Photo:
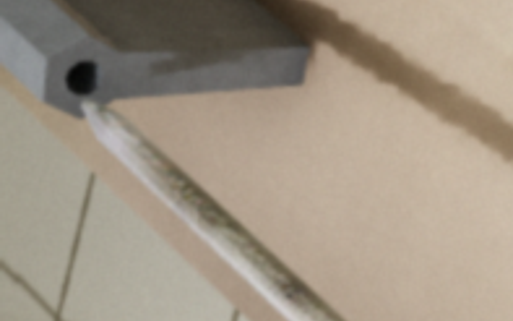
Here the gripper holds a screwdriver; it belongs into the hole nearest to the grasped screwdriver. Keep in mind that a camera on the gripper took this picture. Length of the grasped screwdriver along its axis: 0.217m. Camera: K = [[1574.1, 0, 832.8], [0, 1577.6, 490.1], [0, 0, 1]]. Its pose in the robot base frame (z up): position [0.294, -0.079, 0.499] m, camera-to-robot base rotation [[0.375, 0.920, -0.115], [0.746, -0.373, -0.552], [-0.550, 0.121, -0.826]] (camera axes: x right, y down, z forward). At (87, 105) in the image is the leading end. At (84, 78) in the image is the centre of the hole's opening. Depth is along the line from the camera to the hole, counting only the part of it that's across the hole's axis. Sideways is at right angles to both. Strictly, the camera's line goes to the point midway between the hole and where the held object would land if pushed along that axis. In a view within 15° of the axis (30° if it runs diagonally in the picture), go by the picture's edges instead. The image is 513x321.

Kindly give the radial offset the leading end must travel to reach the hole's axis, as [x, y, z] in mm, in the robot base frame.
[-1.0, 1.7, -2.0]

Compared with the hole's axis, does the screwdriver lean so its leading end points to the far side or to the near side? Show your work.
Leading end at (87, 105)
50 mm back along its center line: (246, 253)
If it were straight, that would be at (266, 273)
The difference has a component of 27.2 px to the near side
At about 4.96 px/mm, that's 27.2 / 4.96 = 5.5 mm
Its tail end leans asin(5.5 / 50) = 6° that way, so its leading end points to the far side
So: far side

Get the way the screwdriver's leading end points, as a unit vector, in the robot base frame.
[-0.81, -0.58, -0.09]

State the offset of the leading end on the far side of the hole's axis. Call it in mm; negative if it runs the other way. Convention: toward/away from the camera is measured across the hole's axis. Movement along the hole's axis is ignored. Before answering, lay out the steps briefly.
Leading end at (87, 105), hole at (84, 78)
Gap along the axis ≈ 5.6 mm
Pushed straight in, it lands at (69, 88)
Its miss has a component of 2.7 px to the near side
Scale that way ≈ 5.4 px/mm
Offset = 2.7 / 5.4 = 0.5 mm
So: -0.5

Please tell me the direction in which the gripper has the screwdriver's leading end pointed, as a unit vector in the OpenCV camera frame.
[-0.69, -0.54, 0.48]
